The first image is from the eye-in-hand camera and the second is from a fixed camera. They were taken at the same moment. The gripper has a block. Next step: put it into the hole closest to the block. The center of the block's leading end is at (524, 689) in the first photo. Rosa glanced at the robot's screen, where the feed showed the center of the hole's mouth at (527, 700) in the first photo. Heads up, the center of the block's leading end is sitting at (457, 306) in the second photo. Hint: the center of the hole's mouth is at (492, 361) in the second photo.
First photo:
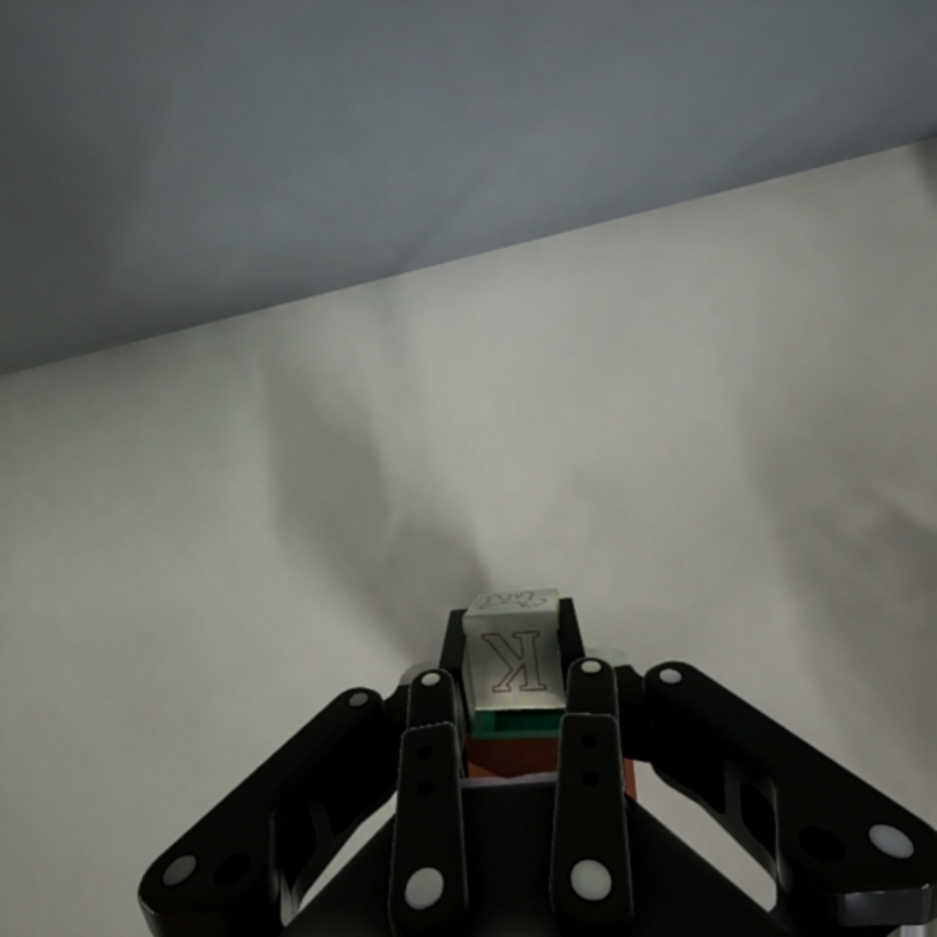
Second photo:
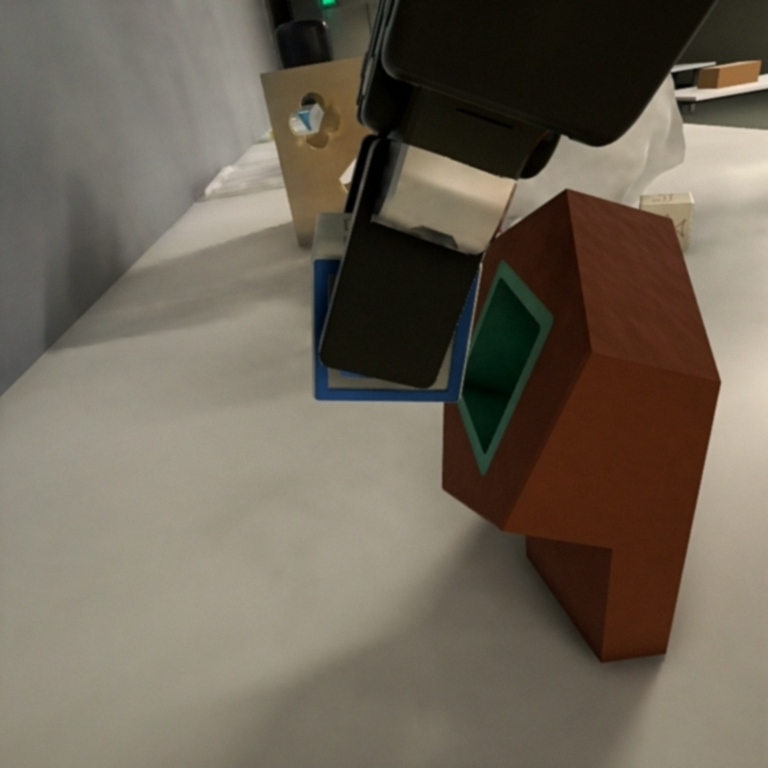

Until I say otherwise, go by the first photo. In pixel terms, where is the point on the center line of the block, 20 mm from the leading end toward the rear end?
(517, 630)
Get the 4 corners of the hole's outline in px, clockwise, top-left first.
(489, 677), (568, 673), (573, 729), (481, 732)
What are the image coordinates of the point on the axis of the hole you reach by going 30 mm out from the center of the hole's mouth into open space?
(517, 625)
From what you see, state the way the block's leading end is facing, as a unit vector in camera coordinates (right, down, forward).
[0.13, 0.99, -0.02]
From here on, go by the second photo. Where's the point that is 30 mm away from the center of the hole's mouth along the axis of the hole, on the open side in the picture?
(363, 333)
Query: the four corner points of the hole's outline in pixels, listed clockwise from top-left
(500, 275), (541, 327), (484, 457), (458, 385)
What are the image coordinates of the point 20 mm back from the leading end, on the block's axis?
(363, 304)
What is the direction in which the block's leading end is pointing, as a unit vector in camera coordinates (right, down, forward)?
[1.00, 0.01, 0.09]
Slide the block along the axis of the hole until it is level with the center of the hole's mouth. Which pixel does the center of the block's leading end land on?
(508, 318)
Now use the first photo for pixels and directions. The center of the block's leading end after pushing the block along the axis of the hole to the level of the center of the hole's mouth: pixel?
(529, 720)
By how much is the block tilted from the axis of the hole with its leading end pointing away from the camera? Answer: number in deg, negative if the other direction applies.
-12
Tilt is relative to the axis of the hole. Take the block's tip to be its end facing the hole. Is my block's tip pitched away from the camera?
No.
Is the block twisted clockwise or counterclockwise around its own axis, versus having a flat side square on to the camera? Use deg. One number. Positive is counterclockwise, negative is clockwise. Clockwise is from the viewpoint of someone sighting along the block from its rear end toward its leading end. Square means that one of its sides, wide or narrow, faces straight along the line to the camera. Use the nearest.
-9
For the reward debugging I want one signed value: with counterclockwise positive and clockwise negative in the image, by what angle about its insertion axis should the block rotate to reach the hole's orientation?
3°
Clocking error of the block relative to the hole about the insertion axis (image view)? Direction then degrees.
CW 3 deg
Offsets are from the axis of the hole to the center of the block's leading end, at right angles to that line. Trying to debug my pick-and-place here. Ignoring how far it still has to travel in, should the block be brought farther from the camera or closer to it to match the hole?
Farther
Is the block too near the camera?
Yes
